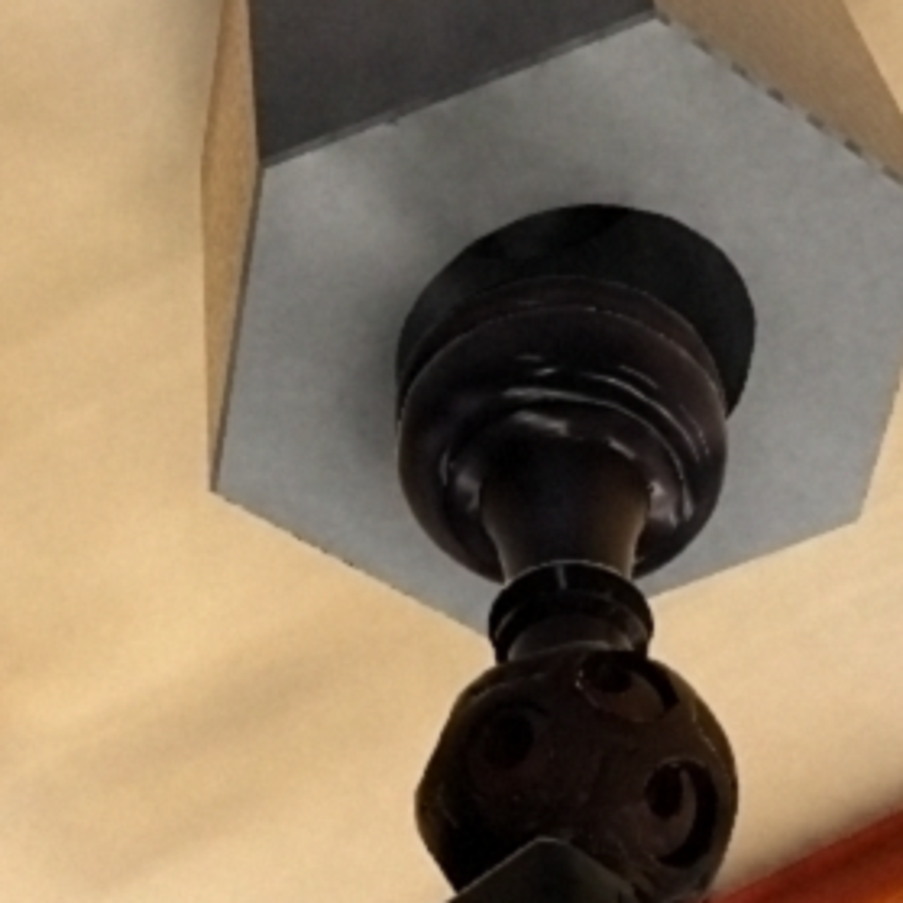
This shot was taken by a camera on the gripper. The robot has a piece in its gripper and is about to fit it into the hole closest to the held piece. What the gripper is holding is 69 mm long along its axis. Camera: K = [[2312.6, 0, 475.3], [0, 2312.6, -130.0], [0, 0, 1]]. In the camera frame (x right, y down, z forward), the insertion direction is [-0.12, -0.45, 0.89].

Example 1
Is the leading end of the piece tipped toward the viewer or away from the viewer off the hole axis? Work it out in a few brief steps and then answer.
If it were straight, the piece would be seen about 41° from end-on
It's seen about 39° from end-on
Its rear end leans 41 - 39 = 2° toward the viewer, so its leading end points away from the viewer
So: Away
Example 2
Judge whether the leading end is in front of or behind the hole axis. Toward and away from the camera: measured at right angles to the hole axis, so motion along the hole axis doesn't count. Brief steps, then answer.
Leading end at (560, 401), hole at (578, 356)
Gap along the axis ≈ 1.9 mm
Pushed straight in, it lands at (556, 387)
Its miss has a component of 24.3 px away from the viewer
Scale that way ≈ 9.04 px/mm
Offset = 24.3 / 9.04 = 2.7 mm
So: Behind
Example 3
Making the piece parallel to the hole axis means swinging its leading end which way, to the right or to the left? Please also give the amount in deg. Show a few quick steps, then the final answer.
Leading end at (560, 401)
30 mm back along its center line: (568, 660)
If it were straight, that would be at (621, 662)
The difference has a component of 50.4 px to the left
At about 13.38 px/mm, that's 50.4 / 13.38 = 3.8 mm
Its rear end leans asin(3.8 / 30) = 7° that way, so its leading end points to the right
So: Left, 7°
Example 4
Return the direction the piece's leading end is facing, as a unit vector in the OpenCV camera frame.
[0.01, -0.44, 0.90]
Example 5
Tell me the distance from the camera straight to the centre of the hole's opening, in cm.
20.5 cm
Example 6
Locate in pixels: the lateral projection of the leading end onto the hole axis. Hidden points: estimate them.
(582, 370)
